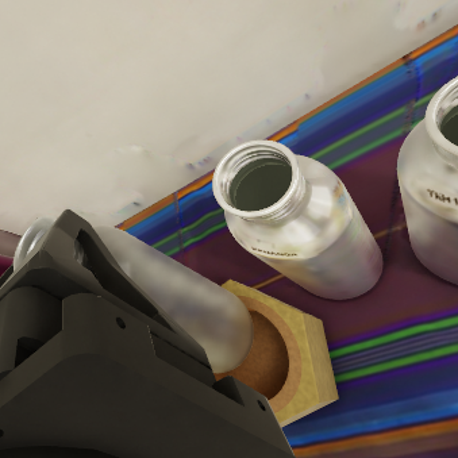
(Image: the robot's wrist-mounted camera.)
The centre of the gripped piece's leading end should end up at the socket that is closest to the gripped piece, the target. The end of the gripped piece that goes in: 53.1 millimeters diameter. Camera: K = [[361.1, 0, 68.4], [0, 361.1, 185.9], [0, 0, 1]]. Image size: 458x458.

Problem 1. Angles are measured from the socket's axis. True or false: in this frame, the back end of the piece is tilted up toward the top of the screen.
True
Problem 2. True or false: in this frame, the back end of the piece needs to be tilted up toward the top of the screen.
False
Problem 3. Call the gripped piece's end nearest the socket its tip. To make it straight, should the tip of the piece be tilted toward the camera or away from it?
The tip should be tilted 5° away from the camera.
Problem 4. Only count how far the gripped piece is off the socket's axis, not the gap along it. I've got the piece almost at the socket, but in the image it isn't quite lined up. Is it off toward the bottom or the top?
top
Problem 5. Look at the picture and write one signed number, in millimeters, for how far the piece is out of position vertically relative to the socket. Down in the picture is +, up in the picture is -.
-12 mm
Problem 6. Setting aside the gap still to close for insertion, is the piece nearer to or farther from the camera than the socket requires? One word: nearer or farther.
farther
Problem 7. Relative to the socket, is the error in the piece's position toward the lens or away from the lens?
Away from the lens
